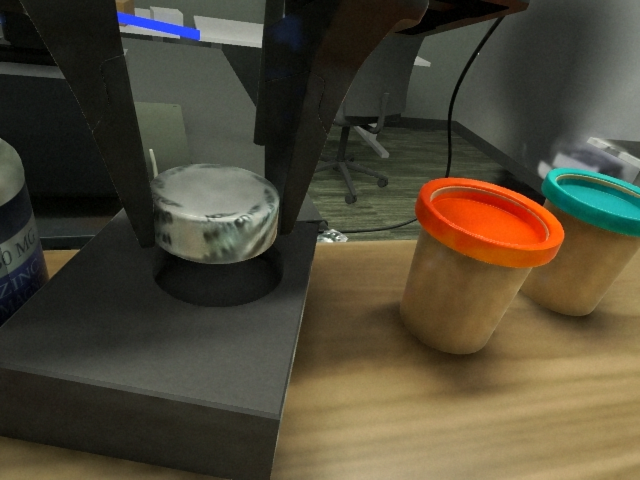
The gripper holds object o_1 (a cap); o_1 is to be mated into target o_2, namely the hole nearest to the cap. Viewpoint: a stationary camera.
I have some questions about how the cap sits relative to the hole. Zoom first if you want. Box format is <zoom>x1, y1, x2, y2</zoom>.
<zoom>50, 180, 290, 420</zoom>
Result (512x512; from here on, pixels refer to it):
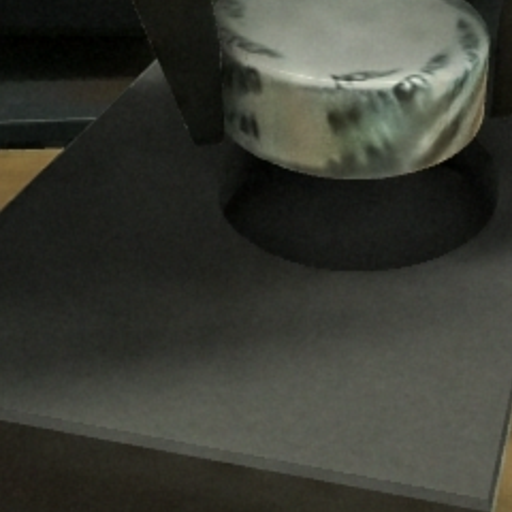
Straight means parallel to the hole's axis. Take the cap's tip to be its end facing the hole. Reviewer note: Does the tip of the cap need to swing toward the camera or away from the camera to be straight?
The tip needs to swing 2° away from the camera.
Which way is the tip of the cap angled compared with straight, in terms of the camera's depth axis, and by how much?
Toward the camera, 2°
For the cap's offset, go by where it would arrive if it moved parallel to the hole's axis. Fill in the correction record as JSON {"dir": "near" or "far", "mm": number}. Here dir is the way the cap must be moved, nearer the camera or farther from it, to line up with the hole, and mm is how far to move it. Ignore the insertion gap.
{"dir": "near", "mm": 2}
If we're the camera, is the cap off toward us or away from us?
away from us
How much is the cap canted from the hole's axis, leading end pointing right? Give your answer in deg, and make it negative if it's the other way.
-1
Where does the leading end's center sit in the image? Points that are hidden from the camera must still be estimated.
(352, 113)
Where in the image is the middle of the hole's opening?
(362, 175)
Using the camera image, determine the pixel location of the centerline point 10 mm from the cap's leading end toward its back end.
(355, 54)
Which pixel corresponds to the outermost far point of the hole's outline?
(364, 101)
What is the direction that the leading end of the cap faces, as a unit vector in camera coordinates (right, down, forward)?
[-0.16, 0.84, 0.51]
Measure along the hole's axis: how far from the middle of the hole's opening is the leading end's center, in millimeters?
10 mm
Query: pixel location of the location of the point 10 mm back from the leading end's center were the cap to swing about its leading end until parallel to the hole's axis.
(354, 56)
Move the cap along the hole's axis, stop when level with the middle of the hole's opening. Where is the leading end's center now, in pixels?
(351, 167)
